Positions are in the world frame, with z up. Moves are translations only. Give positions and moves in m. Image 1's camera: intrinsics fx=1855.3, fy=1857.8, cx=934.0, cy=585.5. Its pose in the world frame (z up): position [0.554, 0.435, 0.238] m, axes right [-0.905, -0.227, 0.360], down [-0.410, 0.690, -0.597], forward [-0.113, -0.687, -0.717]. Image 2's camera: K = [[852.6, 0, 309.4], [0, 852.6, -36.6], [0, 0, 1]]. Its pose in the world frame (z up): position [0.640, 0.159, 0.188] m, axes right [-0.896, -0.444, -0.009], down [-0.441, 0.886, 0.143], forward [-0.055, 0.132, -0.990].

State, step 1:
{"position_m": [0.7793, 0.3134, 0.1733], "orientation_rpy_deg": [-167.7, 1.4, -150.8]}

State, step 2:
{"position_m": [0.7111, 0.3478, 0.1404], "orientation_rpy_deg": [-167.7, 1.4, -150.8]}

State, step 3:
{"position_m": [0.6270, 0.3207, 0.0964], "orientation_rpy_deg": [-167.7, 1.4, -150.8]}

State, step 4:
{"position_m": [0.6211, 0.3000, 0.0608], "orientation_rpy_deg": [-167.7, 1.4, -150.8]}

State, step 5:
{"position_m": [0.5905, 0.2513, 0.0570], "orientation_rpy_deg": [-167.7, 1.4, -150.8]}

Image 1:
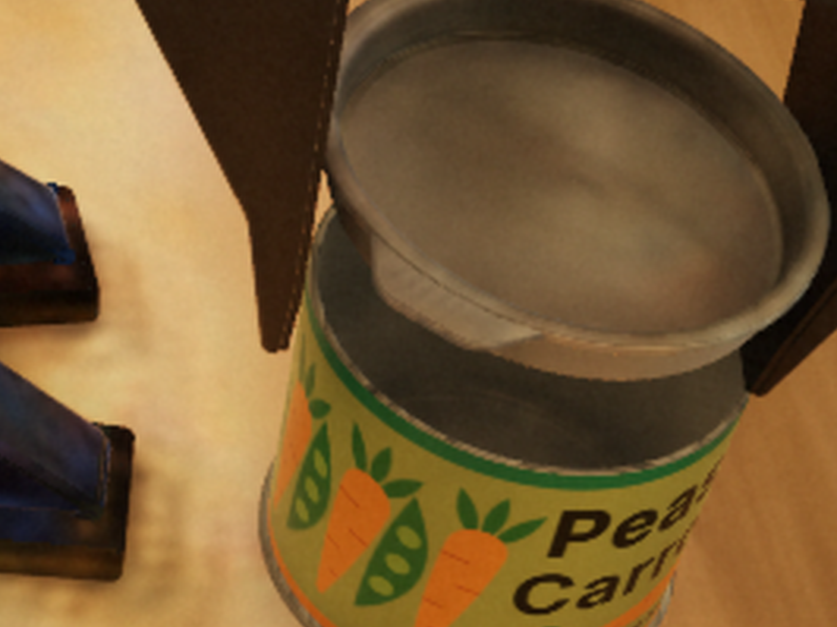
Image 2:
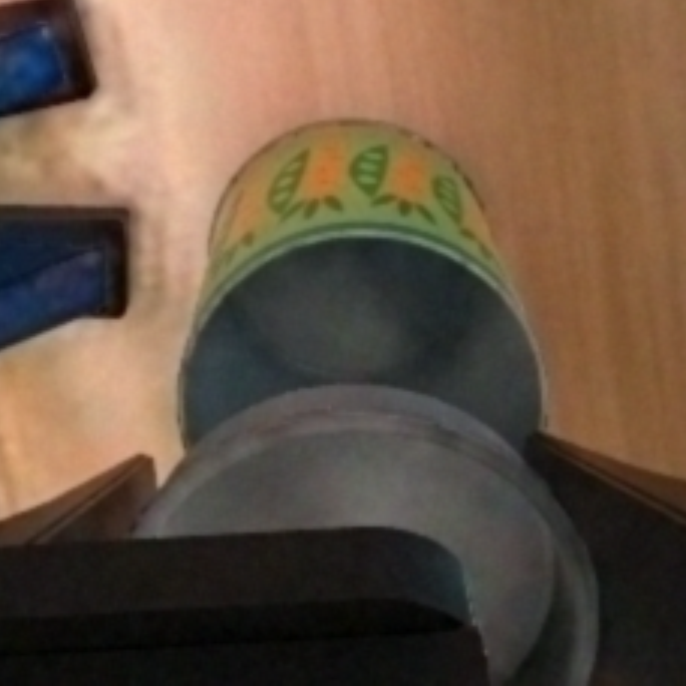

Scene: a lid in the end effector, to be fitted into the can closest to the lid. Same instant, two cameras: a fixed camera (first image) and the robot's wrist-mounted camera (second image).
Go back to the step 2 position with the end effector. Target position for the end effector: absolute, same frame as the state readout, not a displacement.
[0.7111, 0.3478, 0.1404]
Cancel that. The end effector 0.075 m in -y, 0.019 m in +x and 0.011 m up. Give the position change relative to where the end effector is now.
[0.0190, -0.0750, 0.0110]
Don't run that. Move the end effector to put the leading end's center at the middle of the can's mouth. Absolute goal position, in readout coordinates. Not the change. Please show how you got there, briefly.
Now at [0.5905, 0.2513, 0.0570]
Move by [0.0006, -0.0079, -0.0250]
x: 0.5905 + 0.0006 = 0.5911
y: 0.2513 - 0.0079 = 0.2434
z: 0.0570 - 0.0250 = 0.0320
Answer: [0.5911, 0.2434, 0.0320]
